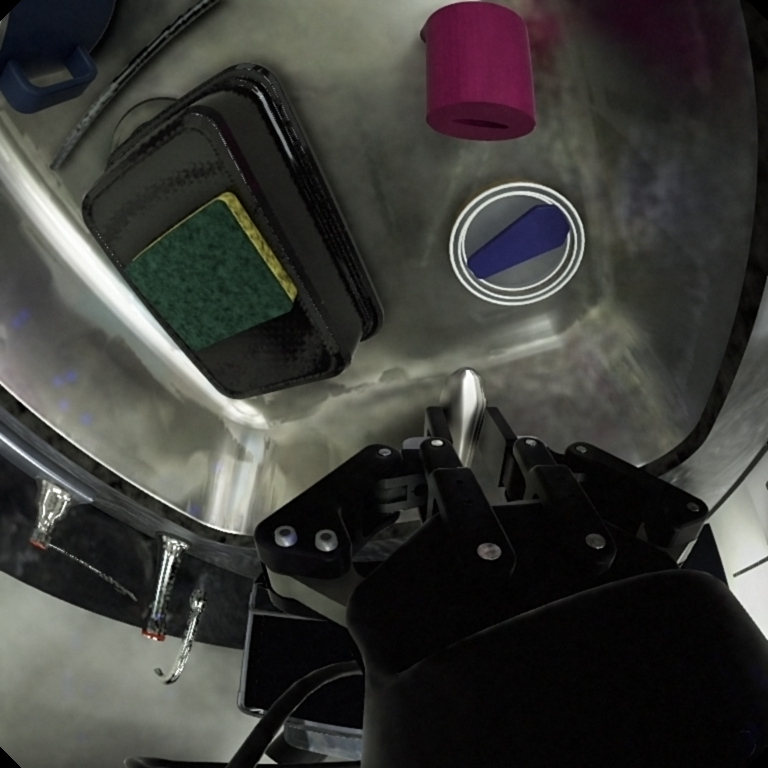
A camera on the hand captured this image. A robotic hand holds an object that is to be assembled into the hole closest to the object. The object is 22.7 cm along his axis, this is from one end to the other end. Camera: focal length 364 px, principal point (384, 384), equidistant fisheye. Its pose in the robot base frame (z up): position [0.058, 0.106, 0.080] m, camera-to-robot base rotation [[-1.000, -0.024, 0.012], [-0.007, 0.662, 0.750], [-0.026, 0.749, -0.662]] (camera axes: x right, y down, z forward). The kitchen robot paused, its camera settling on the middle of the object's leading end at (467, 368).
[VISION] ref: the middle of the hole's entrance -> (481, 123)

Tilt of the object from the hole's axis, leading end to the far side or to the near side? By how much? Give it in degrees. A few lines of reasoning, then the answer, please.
If it were straight, the object would be seen about 106° from end-on
It's seen about 104° from end-on
Its rear end leans 106 - 104 = 2° to the near side, so its leading end points to the far side
=> far side, 2°

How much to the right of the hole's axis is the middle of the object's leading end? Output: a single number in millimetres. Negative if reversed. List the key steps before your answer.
Leading end at (467, 368), hole at (481, 123)
Gap along the axis ≈ 107.0 mm
Pushed straight in, it lands at (476, 127)
Its miss has a component of 5.0 px left
Scale that way ≈ 2.38 px/mm
Offset = 5.0 / 2.38 = 2.1 mm
=> -2.1

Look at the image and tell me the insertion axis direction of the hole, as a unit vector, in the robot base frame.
[0.00, -0.87, -0.50]

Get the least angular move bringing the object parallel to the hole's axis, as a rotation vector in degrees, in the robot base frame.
[-1, -1, 1]

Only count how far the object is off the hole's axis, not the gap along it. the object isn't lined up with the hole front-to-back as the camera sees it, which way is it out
back, away from the camera
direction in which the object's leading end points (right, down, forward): [0.04, -0.95, -0.30]
